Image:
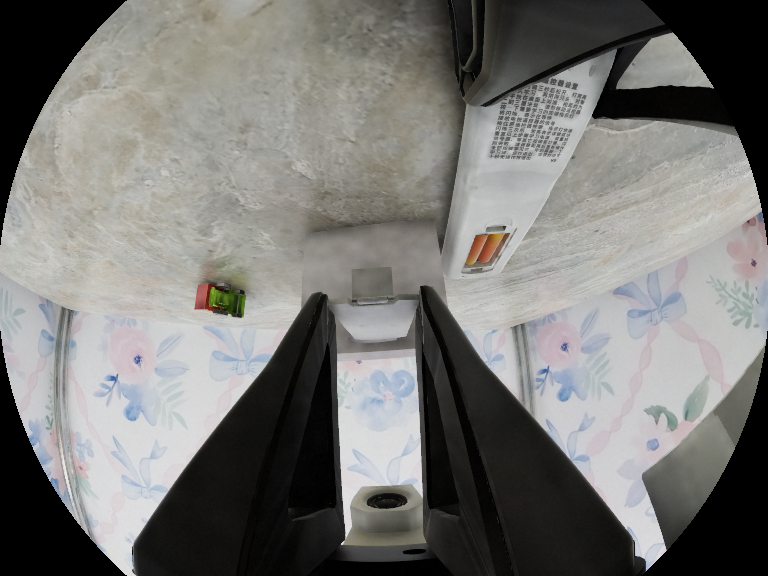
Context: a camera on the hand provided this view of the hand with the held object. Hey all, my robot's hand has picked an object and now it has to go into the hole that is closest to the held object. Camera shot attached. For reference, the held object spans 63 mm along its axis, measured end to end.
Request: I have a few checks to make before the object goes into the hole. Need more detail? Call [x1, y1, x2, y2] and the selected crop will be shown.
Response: [300, 240, 460, 400]
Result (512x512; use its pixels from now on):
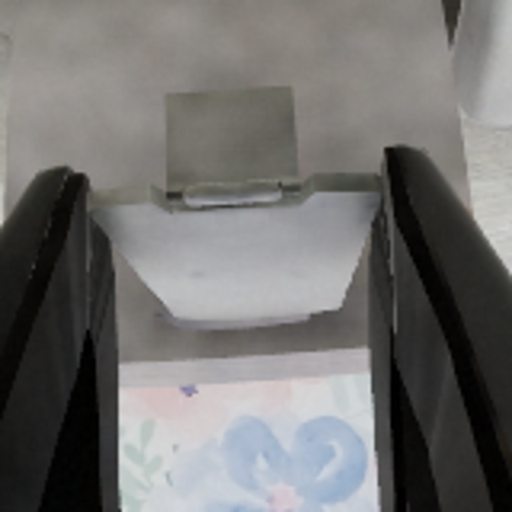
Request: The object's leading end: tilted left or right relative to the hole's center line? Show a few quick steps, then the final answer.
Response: Leading end at (257,309)
50 mm back along its center line: (239,223)
If it were straight, that would be at (187,234)
The difference has a component of 51.5 px right
At about 10.55 px/mm, that's 51.5 / 10.55 = 4.9 mm
Its tail end leans asin(4.9 / 50) = 6° that way, so its leading end points left
So: left
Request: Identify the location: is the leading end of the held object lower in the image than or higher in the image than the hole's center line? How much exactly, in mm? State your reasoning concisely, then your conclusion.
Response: Leading end at (257,309), hole at (229,316)
Gap along the axis ≈ 13.2 mm
Pushed straight in, it lands at (267,321)
Its miss has a component of 5.1 px down in the image
Scale that way ≈ 5.96 px/mm
Offset = 5.1 / 5.96 = 0.9 mm
So: lower, 0.9 mm
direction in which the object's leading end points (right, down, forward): [0.02, 0.34, 0.94]
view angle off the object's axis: 9°
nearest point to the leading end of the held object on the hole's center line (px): (215,304)
